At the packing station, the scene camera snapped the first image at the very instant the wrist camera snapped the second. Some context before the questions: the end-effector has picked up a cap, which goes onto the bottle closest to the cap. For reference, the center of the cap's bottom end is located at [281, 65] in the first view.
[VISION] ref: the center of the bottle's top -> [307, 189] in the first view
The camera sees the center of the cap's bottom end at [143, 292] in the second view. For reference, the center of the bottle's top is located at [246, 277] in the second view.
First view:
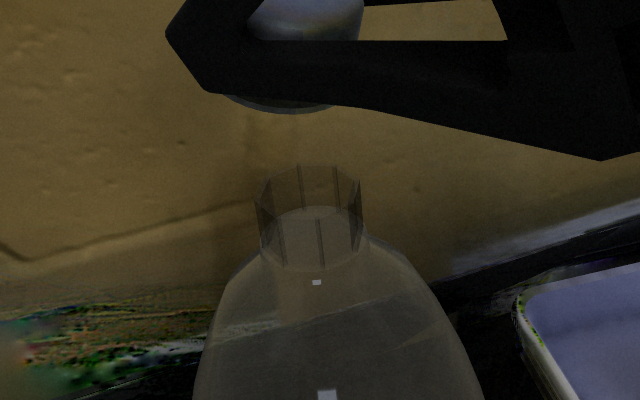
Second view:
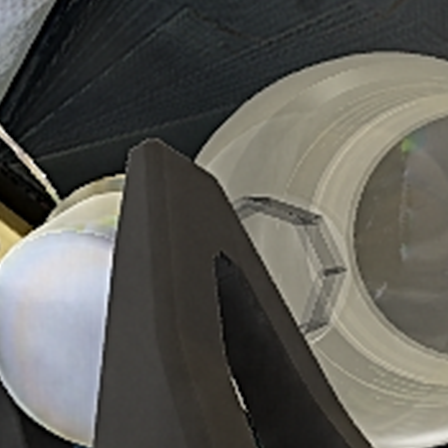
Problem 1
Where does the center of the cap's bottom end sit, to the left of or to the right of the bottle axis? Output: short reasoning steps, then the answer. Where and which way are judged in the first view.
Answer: Leading end at [281, 65], bottle at [307, 189]
Gap along the axis ≈ 33.6 mm
Pushed straight on, it lands at [299, 197]
Its miss has a component of 9.0 px left
Scale that way ≈ 4.23 px/mm
Offset = 9.0 / 4.23 = 2.1 mm
=> left
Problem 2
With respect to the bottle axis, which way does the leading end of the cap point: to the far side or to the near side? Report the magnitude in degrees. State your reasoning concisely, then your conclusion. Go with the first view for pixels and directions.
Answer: Leading end at [281, 65]
10 mm back along its center line: [285, 24]
If it were straight, that would be at [274, 19]
The difference has a component of 3.5 px to the near side
At about 1.82 px/mm, that's 3.5 / 1.82 = 1.9 mm
Its rear end leans asin(1.9 / 10) = 11° that way, so its leading end points to the far side
=> 11° to the far side
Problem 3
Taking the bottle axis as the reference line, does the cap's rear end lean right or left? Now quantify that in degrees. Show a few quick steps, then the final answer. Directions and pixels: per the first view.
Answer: Leading end at [281, 65]
10 mm back along its center line: [285, 24]
If it were straight, that would be at [274, 19]
The difference has a component of 10.1 px right
At about 4.97 px/mm, that's 10.1 / 4.97 = 2.0 mm
Its rear end leans asin(2.0 / 10) = 12° that way, so its leading end points left
=> 12° right
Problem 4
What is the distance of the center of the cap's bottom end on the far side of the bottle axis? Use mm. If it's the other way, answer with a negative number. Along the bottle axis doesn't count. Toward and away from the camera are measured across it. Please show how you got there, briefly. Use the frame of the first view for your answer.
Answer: The first view: leading end at [281, 65], bottle at [307, 189]
The second view: leading end at [143, 292], bottle at [246, 277]
Let g be the gap along the axis, d the offset away from the first view's camera, and s the offset to the right in the first view
s ≈ -2.1 mm
In the first view it looks 26.5 mm out along the axis: 0.83 g + 0.55 d = 26.5
In the second view it looks 13.9 mm out along the axis: 0.32 g - 0.81 d - 0.49 s = 13.9
Solving: g = 33.6 mm, d = -2.6 mm
=> -2.6
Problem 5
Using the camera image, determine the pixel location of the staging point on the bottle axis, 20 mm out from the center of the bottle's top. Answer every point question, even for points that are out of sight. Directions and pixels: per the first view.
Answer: [297, 115]
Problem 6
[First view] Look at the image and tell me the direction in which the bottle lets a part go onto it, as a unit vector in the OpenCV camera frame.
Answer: [0.10, 0.82, 0.57]
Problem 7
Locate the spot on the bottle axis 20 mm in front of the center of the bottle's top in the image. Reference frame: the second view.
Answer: [203, 285]
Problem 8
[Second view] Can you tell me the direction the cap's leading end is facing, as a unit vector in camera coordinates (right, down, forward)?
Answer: [0.40, -0.34, 0.85]
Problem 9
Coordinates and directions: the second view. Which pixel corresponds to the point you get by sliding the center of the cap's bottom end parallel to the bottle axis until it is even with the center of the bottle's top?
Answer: [226, 278]
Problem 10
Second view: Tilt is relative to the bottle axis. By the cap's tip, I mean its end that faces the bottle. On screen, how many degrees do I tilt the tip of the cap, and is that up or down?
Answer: 16°, down
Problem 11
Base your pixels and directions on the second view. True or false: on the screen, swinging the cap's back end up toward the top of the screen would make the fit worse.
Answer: False
